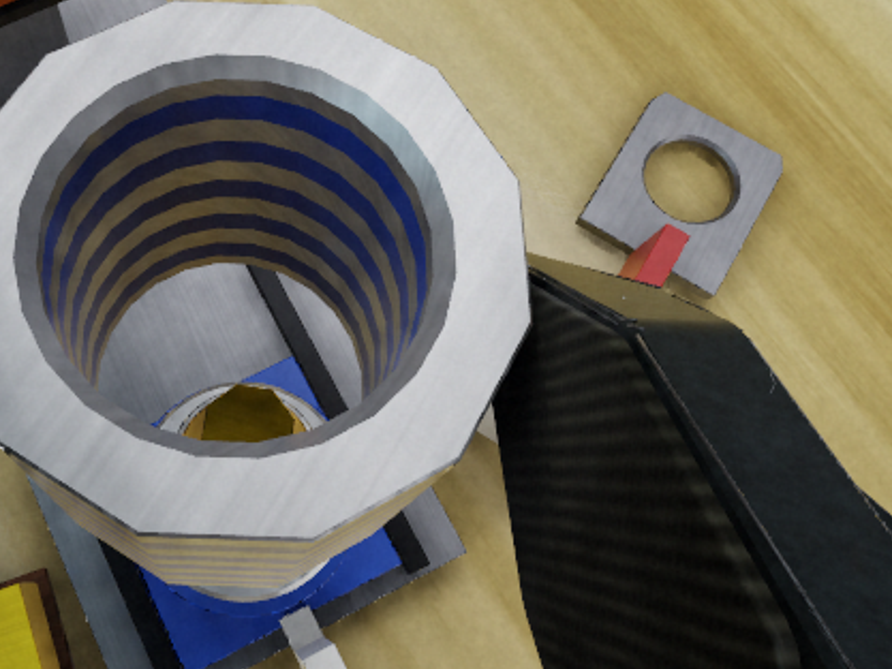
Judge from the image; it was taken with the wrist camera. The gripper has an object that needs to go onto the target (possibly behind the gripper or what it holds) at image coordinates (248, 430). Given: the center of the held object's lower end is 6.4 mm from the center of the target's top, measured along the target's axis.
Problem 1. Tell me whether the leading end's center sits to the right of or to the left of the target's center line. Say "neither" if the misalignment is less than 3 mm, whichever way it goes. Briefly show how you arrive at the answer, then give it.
Leading end at (229, 388), target at (248, 430)
Gap along the axis ≈ 6.4 mm
Pushed straight on, it lands at (230, 397)
Its miss has a component of 18.0 px to the left
Scale that way ≈ 7.85 px/mm
Offset = 18.0 / 7.85 = 2.3 mm
So: neither
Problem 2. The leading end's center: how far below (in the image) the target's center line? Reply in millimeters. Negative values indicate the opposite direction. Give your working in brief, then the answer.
Leading end at (229, 388), target at (248, 430)
Gap along the axis ≈ 6.4 mm
Pushed straight on, it lands at (230, 397)
Its miss has a component of 33.0 px toward the top of the picture
Scale that way ≈ 7.82 px/mm
Offset = 33.0 / 7.82 = 4.2 mm
So: -4.2
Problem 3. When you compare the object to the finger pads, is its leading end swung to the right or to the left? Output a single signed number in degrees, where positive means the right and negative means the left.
1
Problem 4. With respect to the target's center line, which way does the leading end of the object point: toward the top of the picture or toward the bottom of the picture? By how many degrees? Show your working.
Leading end at (229, 388)
30 mm back along its center line: (233, 301)
If it were straight, that would be at (227, 325)
The difference has a component of 24.5 px toward the top of the picture
At about 10.48 px/mm, that's 24.5 / 10.48 = 2.3 mm
Its tail end leans asin(2.3 / 30) = 4° that way, so its leading end points toward the bottom of the picture
So: Down, 4°
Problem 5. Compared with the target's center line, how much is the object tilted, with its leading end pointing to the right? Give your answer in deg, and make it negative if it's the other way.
-1
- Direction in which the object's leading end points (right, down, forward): [-0.01, 0.38, 0.93]
